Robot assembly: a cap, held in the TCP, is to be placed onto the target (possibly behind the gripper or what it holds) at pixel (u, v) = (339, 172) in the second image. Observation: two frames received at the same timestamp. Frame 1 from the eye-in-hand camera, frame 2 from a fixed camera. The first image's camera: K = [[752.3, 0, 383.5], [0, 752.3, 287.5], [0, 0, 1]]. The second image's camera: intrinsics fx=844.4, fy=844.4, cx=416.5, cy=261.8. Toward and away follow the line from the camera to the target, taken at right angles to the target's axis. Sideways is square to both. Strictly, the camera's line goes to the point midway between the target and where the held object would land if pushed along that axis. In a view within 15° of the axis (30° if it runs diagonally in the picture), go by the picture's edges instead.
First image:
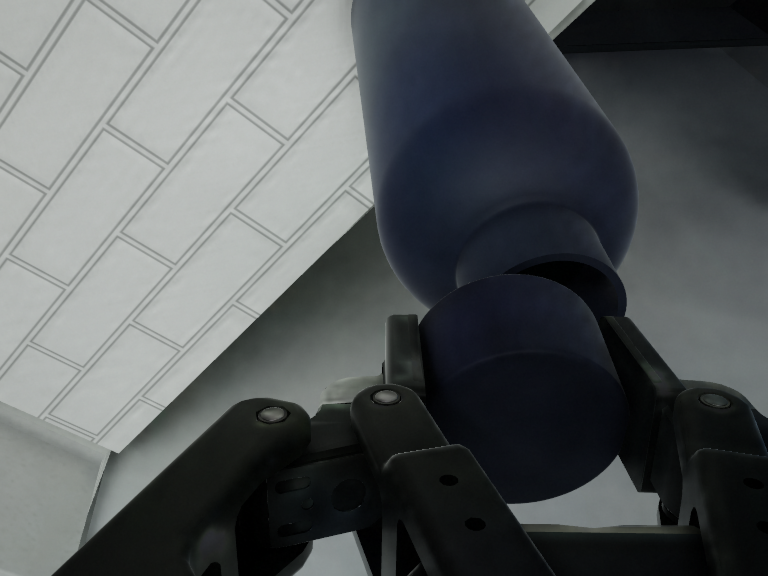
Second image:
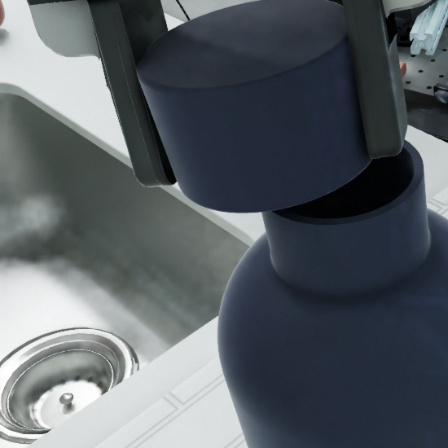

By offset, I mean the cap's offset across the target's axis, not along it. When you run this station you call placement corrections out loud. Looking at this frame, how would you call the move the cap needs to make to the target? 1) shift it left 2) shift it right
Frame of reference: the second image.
2
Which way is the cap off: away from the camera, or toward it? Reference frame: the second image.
toward
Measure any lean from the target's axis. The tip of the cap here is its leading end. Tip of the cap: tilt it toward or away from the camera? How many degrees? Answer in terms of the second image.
Away, 5°
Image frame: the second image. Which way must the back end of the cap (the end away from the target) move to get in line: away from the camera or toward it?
Toward it
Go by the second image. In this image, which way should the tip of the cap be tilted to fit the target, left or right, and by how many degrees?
Left, 4 degrees
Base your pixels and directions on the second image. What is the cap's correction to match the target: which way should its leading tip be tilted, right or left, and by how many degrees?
Left, 4 degrees
